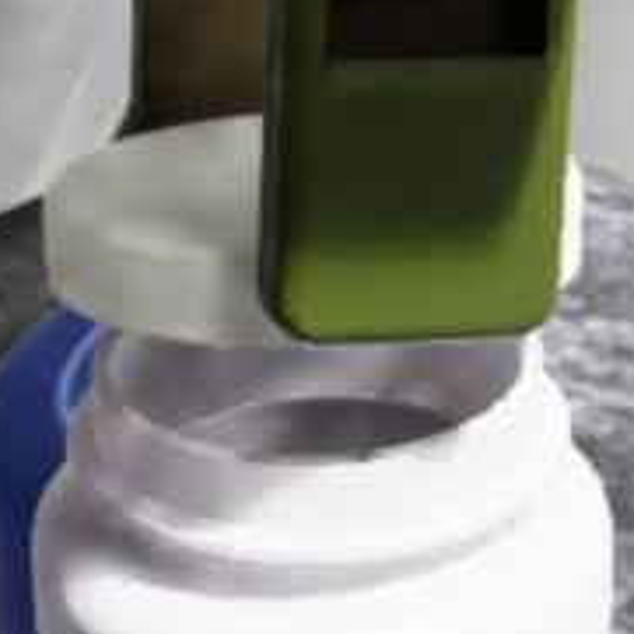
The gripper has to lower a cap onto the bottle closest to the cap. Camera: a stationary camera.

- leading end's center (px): (315, 263)
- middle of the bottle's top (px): (317, 353)
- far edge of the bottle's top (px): (314, 257)
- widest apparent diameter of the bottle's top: 454 px
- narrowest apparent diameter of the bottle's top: 207 px
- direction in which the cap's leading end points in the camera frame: [0.03, 0.99, 0.16]
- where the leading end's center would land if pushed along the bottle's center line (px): (317, 350)

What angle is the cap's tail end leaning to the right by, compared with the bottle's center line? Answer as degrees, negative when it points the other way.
-1

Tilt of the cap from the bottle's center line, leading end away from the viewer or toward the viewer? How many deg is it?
8° toward

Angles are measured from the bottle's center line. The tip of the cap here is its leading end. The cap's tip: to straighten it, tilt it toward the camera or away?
Away, by 8°.
